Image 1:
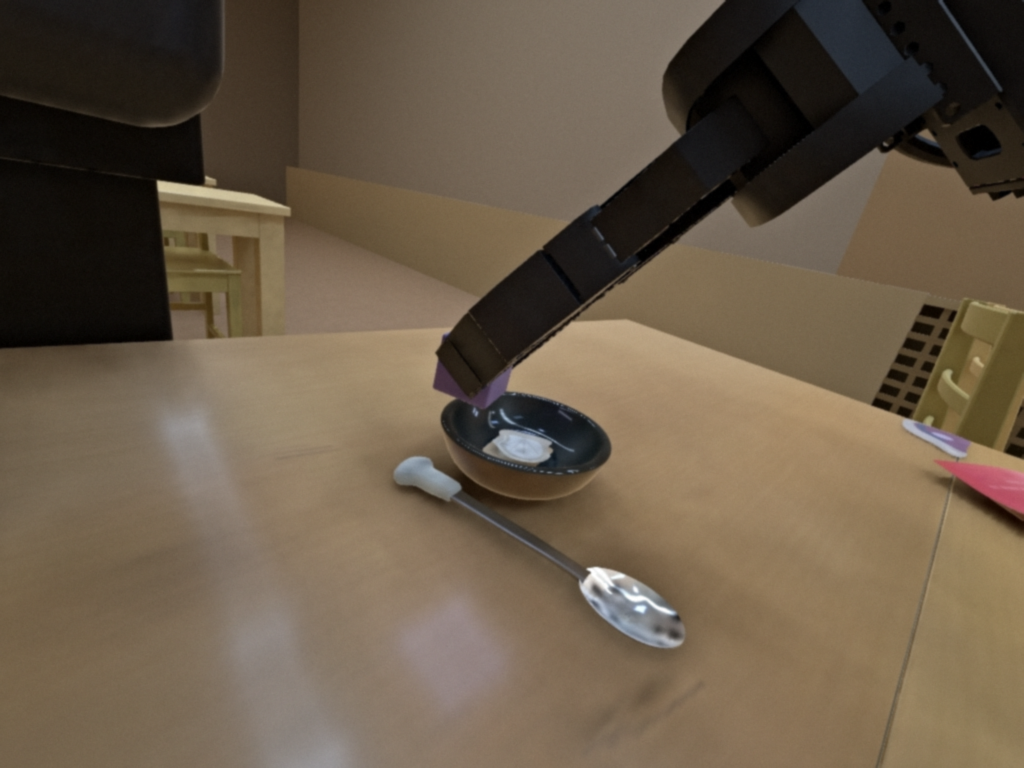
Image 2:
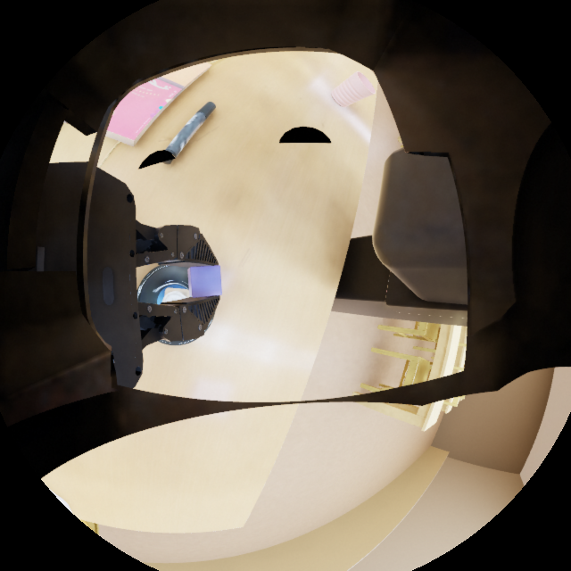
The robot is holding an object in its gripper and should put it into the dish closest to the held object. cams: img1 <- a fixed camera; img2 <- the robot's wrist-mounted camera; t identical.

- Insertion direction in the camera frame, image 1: [-0.18, 0.92, 0.36]
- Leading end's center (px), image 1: (470, 390)
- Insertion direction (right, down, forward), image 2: [-0.58, -0.01, 0.82]
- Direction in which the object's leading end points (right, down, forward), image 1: [-0.24, 0.89, 0.39]
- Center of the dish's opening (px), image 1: (526, 424)
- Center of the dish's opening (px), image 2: (176, 304)
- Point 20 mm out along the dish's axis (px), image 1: (533, 392)
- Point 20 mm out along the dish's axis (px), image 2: (178, 306)
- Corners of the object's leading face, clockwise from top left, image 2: (187, 268), (214, 267), (216, 293), (189, 296)

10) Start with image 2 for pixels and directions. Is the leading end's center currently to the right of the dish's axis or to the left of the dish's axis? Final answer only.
Right

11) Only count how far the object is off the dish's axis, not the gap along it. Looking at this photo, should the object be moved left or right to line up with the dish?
It should be moved left.

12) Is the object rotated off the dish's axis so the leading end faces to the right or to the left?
Right
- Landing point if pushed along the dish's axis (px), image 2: (198, 281)

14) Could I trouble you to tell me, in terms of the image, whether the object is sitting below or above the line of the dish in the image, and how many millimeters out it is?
Above, 25.2 mm

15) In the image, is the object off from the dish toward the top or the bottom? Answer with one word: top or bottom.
top
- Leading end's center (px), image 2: (201, 281)
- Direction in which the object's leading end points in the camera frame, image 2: [-0.51, -0.01, 0.86]
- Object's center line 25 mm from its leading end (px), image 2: (205, 281)
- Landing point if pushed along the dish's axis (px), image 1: (464, 425)

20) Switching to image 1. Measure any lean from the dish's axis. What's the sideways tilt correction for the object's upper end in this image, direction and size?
Left, 4°

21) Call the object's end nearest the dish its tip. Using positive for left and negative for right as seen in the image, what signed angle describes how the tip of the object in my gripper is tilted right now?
4°
